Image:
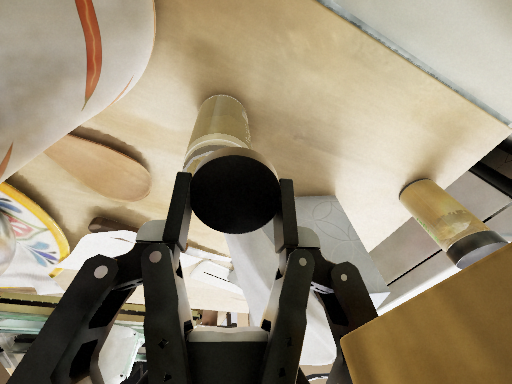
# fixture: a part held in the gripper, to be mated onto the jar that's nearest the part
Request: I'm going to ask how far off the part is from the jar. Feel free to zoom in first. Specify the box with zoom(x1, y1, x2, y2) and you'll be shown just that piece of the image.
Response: zoom(160, 110, 330, 280)
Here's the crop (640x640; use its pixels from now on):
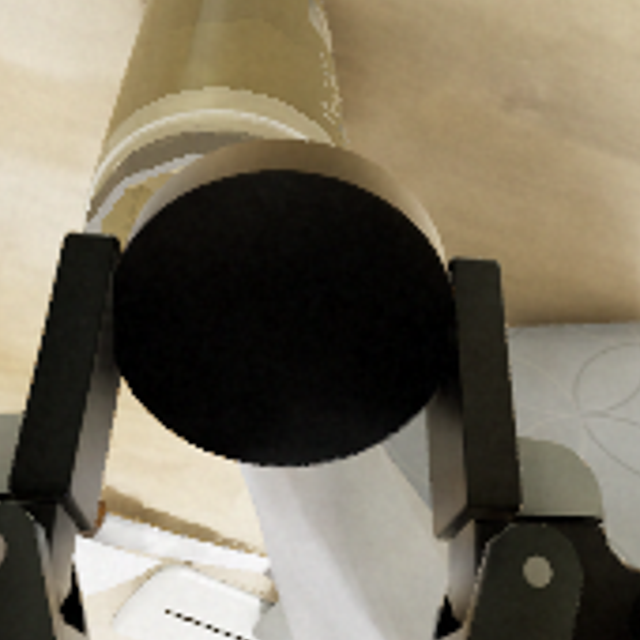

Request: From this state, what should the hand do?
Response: Tilt the part's rear end 3 degrees right and 10 degrees to the far side, pivoting on its leading end. Shift the part 11 mm left and 2 mm to the far side. Then push it straight on.
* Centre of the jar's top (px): (221, 275)
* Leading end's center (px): (286, 292)
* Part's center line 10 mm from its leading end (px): (284, 324)
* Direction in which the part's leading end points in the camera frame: [-0.04, -0.49, 0.87]
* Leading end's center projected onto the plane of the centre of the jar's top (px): (286, 268)
